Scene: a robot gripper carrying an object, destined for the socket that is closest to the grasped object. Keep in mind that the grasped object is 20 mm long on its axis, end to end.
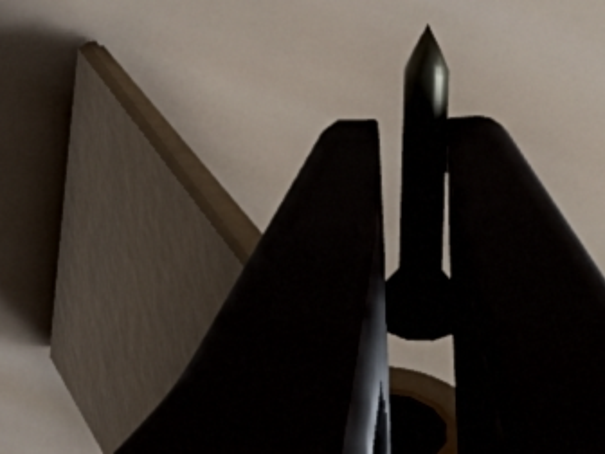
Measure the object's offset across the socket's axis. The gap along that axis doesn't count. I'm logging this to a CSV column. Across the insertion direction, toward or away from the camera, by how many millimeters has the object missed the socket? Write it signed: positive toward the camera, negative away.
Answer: 1.8
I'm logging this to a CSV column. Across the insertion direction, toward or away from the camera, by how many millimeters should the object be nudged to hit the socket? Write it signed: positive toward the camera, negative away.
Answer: -1.8
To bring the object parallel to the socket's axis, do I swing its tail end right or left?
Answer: Right
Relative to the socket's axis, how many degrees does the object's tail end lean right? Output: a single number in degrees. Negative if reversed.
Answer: -6
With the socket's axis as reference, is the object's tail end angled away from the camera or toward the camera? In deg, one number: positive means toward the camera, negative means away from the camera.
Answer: 1
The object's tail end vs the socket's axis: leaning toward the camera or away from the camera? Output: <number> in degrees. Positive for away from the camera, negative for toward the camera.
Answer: -1
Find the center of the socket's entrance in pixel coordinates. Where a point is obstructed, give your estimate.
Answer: (398, 426)
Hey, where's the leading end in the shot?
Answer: (419, 312)
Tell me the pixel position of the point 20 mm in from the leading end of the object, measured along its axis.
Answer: (428, 24)
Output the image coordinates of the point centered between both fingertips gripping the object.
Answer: (415, 195)
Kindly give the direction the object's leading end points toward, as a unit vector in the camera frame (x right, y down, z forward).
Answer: [-0.01, 0.95, 0.30]
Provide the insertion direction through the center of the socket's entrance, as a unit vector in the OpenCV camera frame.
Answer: [-0.12, 0.95, 0.30]
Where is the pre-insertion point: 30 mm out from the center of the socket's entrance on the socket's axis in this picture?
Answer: (466, 12)
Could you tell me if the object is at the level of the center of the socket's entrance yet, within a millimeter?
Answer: No
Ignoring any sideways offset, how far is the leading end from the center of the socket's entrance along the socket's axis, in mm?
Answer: 10.0 mm
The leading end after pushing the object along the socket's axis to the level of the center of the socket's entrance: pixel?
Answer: (397, 444)
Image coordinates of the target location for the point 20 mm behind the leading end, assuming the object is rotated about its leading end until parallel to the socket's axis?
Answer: (466, 26)
